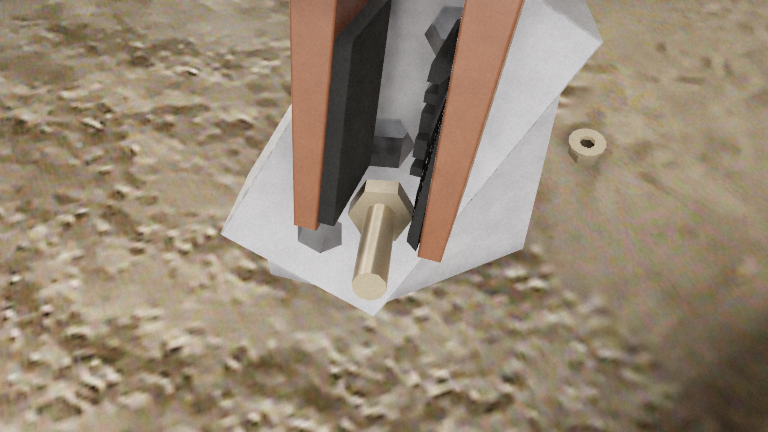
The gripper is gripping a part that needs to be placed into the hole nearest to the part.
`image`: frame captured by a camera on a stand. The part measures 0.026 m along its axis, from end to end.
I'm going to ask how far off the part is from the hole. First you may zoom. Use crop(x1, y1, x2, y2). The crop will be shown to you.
crop(230, 50, 580, 400)
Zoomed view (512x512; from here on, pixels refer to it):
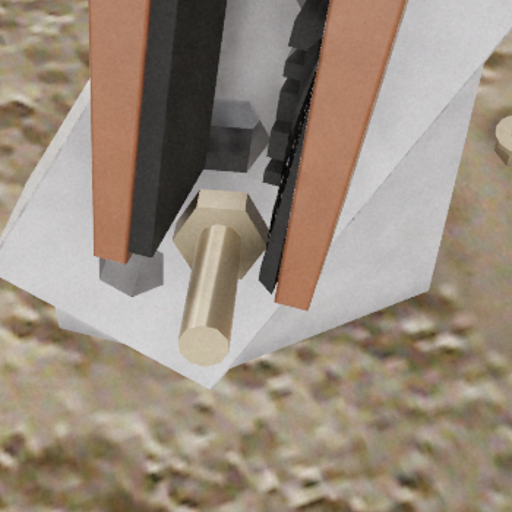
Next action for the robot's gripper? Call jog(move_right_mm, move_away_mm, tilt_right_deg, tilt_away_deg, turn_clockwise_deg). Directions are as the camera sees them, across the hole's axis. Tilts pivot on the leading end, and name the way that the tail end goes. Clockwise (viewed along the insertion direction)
jog(-2.1, 3.5, 0, 0, 0)
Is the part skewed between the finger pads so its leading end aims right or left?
Left
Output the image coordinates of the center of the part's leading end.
(222, 225)
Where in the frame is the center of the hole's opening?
(224, 136)
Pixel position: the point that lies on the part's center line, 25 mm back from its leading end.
(204, 341)
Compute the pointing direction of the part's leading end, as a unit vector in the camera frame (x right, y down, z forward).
[0.08, -0.54, 0.84]
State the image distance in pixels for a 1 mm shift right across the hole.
6.3
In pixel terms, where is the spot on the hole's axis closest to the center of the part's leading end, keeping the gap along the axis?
(203, 244)
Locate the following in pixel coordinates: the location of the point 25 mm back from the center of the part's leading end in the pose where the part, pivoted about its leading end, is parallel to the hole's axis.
(202, 340)
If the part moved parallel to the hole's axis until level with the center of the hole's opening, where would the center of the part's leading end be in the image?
(240, 118)
